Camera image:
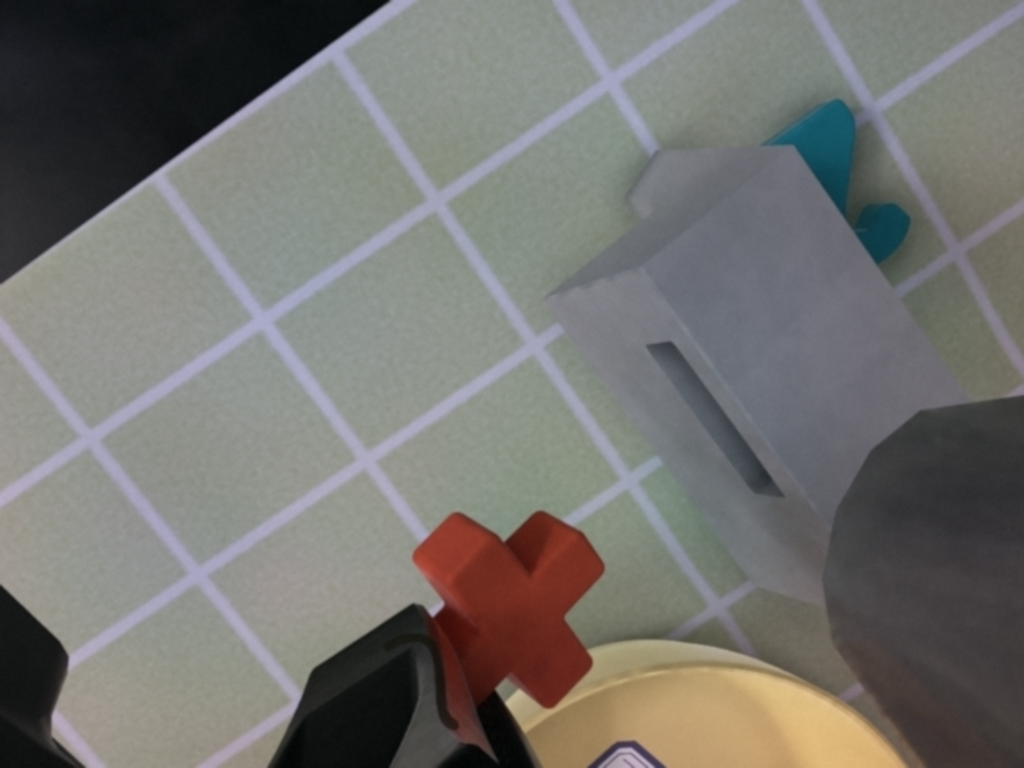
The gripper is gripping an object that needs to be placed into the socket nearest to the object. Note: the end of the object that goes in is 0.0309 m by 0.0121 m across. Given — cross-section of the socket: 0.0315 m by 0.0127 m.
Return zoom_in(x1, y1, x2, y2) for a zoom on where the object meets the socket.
zoom_in(290, 200, 760, 670)
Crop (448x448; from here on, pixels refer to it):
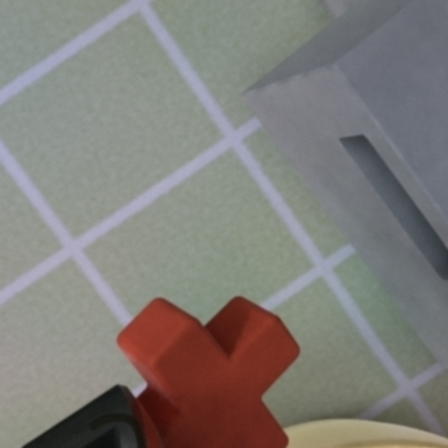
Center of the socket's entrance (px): (404, 209)
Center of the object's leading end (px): (271, 320)
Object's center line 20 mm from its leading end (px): (187, 408)
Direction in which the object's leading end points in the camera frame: [0.69, -0.67, 0.26]
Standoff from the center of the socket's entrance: 29.7 mm
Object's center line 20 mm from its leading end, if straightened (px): (178, 399)
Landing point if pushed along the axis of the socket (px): (402, 209)

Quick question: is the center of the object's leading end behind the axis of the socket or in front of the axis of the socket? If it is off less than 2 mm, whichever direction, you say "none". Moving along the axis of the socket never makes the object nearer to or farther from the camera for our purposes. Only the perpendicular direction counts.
none

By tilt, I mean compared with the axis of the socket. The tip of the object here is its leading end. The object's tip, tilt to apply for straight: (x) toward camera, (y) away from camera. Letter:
x

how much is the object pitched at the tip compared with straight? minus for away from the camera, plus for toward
-2.8°

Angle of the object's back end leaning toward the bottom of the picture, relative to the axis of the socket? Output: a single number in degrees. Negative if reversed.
+5.6

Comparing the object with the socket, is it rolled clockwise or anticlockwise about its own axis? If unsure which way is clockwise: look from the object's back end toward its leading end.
Clockwise
